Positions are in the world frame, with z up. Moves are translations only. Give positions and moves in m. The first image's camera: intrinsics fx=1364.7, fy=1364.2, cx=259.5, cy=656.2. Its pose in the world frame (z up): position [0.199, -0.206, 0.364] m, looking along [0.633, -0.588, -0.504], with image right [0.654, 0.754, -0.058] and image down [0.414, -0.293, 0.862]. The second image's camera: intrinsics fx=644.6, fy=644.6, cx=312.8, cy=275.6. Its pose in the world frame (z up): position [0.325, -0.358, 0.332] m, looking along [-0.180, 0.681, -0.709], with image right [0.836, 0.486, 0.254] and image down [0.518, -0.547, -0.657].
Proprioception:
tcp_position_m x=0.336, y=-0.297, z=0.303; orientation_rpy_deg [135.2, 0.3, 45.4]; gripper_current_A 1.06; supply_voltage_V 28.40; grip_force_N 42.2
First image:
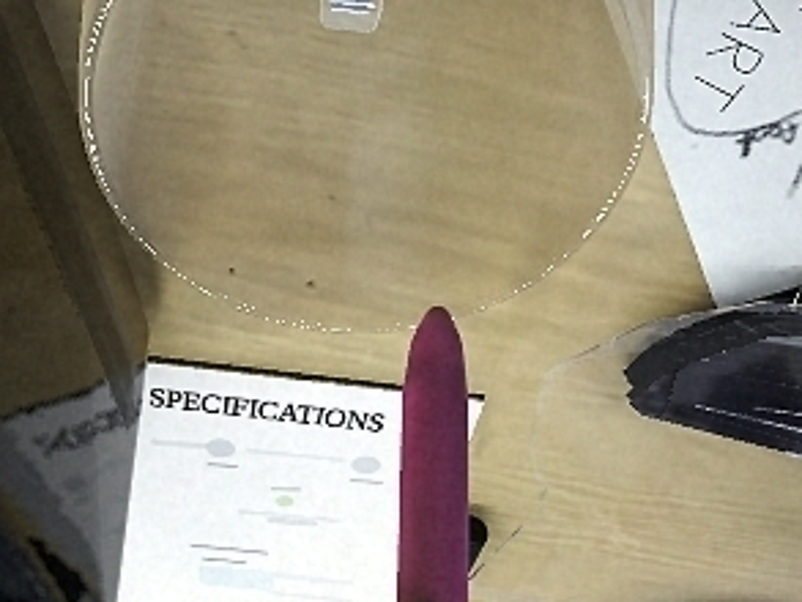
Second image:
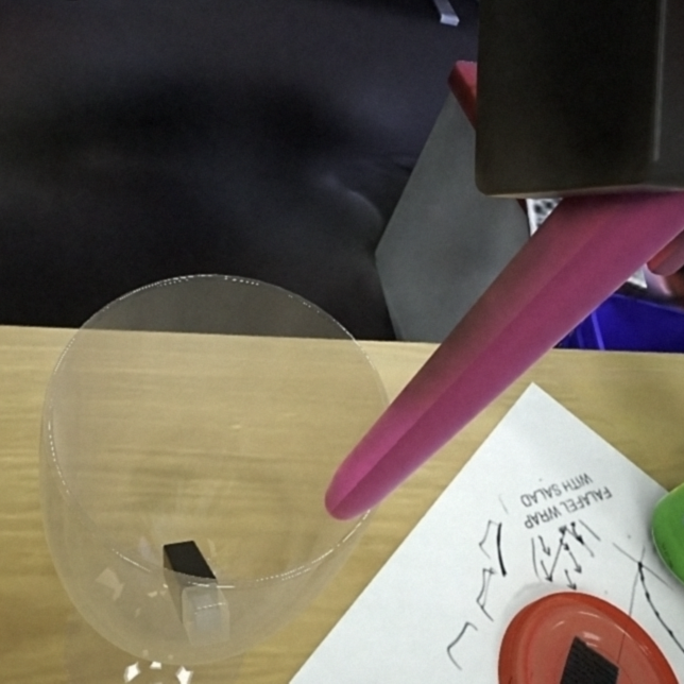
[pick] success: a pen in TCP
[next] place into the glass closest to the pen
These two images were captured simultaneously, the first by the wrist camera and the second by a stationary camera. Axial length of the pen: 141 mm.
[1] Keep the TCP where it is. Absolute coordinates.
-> x=0.336, y=-0.297, z=0.303

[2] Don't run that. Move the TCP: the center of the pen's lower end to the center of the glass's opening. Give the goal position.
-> x=0.305, y=-0.288, z=0.300
